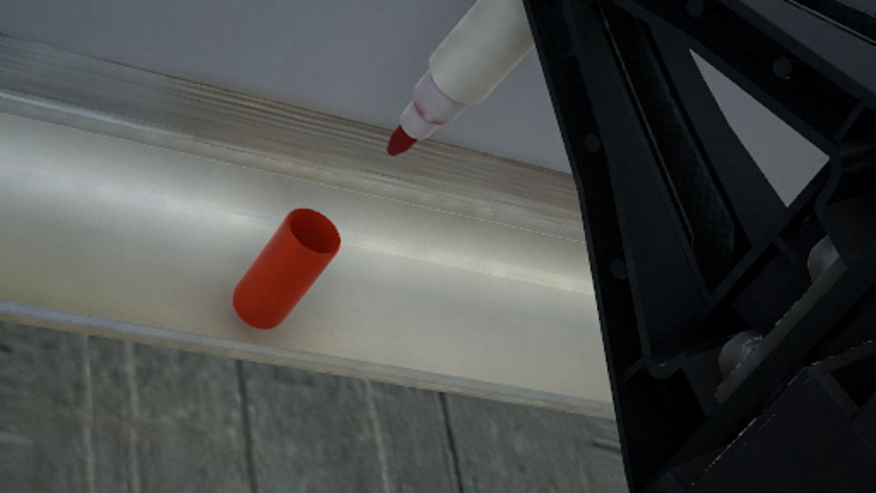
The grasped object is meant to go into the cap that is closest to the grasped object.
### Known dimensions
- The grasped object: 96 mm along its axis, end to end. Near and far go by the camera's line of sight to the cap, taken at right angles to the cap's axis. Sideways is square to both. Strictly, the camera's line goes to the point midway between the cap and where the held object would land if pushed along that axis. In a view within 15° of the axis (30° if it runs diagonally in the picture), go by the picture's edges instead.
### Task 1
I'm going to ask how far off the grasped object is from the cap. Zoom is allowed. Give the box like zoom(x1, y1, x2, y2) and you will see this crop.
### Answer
zoom(210, 0, 490, 280)
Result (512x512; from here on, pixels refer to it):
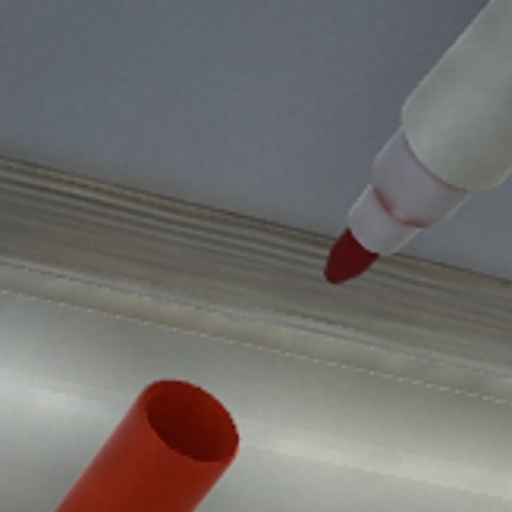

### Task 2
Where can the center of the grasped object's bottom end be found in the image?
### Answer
(330, 279)

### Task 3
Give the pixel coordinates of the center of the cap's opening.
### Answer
(190, 422)

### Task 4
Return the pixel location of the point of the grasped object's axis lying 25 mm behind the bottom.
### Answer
(482, 108)

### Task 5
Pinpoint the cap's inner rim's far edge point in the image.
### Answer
(209, 397)

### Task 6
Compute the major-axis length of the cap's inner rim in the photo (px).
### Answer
97 px

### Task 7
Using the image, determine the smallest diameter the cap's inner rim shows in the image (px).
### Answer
62 px

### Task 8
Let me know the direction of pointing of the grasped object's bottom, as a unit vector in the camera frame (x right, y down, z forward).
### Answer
[-0.53, 0.55, 0.64]

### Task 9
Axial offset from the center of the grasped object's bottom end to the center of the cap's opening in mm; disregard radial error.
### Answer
20.7 mm

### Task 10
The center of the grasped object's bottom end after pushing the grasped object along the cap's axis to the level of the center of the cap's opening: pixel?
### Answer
(220, 417)

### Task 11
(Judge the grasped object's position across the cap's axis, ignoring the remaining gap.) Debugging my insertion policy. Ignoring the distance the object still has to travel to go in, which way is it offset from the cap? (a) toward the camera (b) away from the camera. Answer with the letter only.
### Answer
b

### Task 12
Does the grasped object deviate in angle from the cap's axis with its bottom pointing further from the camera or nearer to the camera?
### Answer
further

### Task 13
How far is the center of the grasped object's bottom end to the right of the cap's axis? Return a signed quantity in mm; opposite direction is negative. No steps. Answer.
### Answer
2.0

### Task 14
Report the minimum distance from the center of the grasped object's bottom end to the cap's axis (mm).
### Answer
3.8 mm

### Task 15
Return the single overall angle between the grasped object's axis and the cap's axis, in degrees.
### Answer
3°
